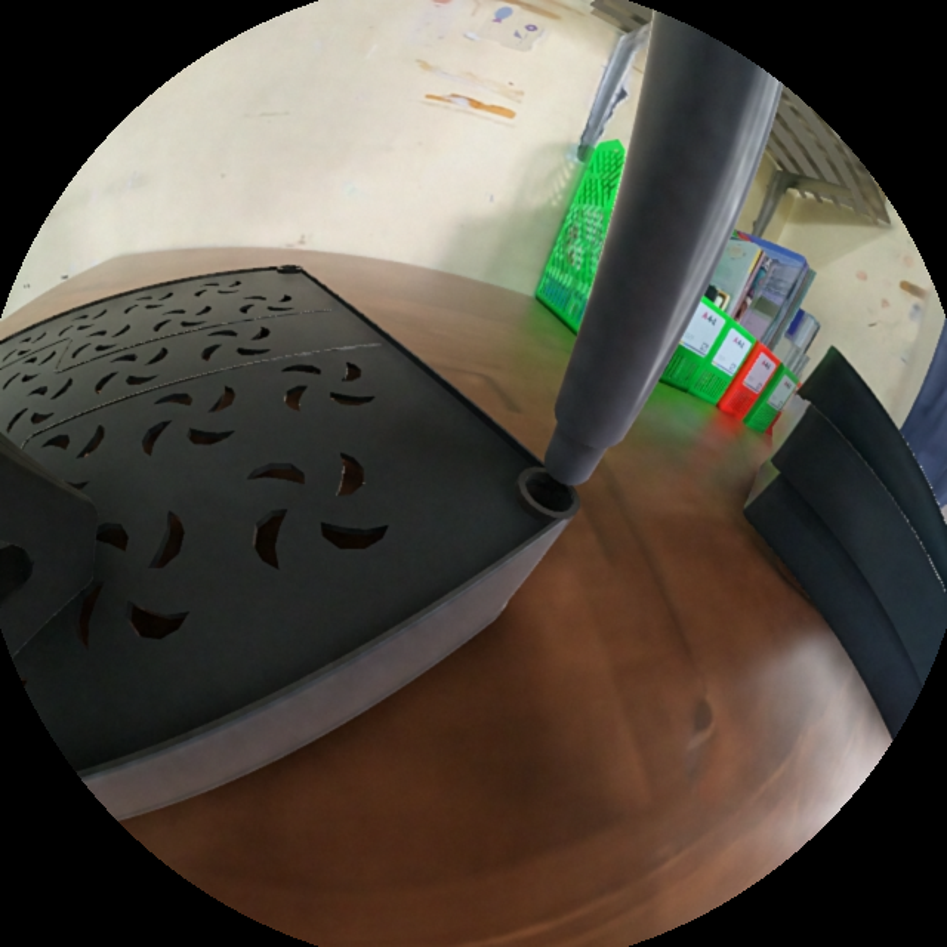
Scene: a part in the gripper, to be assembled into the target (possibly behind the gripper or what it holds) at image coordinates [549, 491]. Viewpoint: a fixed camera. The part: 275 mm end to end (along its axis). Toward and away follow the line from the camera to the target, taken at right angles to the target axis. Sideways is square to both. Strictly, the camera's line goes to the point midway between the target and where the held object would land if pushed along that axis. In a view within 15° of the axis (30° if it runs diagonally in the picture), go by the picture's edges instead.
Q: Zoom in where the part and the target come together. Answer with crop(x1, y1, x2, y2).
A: crop(480, 300, 710, 530)
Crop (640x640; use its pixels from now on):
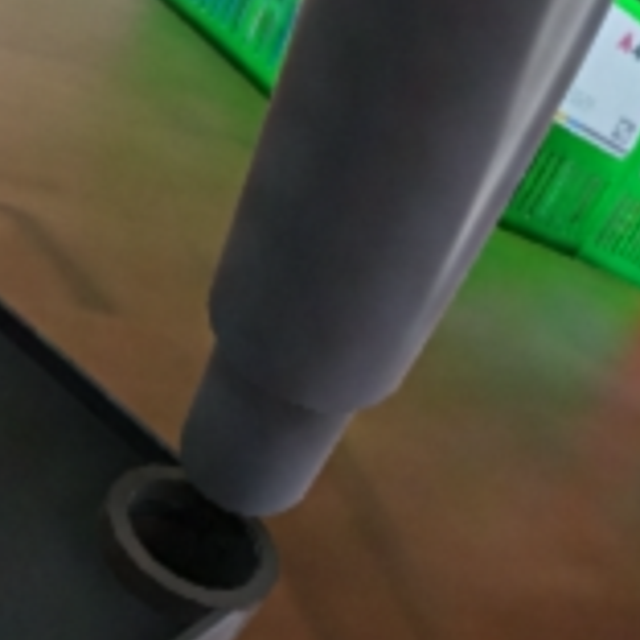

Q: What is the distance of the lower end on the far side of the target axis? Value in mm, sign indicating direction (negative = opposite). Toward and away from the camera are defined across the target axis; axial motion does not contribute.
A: 6.8

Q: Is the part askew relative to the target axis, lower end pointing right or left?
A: Right

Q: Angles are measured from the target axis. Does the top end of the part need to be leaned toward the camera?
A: No

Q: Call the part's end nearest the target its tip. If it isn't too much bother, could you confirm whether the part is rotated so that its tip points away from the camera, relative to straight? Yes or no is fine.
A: Yes

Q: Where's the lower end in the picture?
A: [247, 454]

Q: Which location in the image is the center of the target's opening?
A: [195, 532]

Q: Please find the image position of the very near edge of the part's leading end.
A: [217, 505]

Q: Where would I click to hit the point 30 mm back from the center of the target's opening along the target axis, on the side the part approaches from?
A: [371, 239]

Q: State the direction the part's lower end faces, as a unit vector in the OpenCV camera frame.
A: [-0.04, 0.51, 0.86]

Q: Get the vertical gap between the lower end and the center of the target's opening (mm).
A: 5.3 mm

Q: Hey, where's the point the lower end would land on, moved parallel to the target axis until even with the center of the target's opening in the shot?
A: [220, 495]
